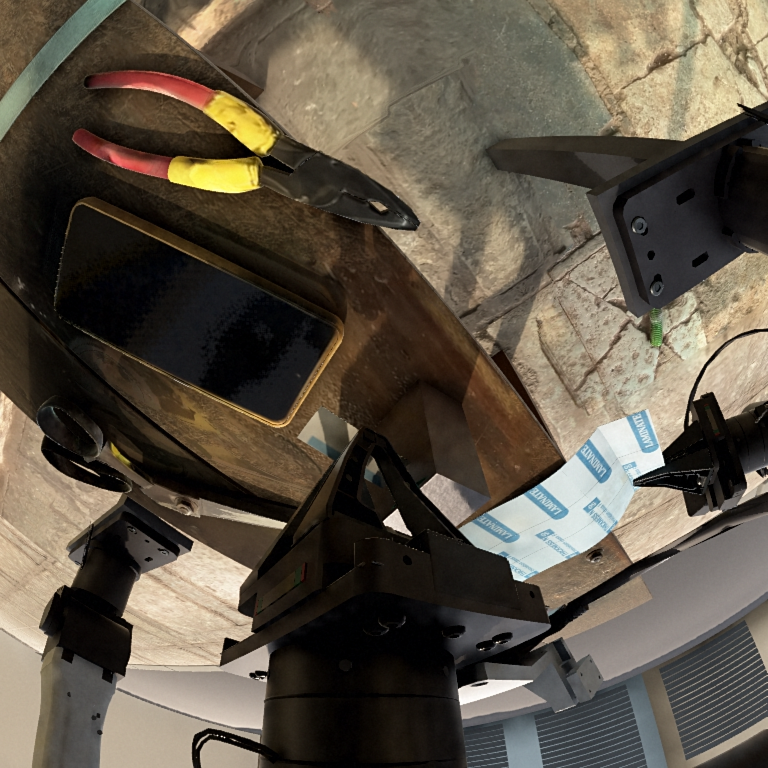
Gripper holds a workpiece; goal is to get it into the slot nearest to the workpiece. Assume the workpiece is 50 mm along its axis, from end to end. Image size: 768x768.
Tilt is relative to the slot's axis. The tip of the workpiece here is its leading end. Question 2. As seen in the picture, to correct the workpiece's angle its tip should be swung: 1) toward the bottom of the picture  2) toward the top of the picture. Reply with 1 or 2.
2

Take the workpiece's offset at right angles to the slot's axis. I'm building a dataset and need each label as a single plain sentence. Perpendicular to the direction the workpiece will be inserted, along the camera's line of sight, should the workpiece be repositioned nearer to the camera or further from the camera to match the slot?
It should be repositioned nearer to the camera.

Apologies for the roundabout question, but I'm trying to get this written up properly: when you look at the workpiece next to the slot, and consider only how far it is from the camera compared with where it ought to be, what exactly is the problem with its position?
It's too far from the camera

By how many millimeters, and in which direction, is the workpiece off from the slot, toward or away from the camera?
15.4 mm away from the camera

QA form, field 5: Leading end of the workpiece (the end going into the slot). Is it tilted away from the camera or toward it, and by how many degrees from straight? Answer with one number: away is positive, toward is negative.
-5°

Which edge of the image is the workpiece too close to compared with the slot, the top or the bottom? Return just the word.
top

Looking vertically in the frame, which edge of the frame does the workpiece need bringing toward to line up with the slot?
The bottom edge

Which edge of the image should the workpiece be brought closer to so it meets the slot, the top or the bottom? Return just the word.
bottom
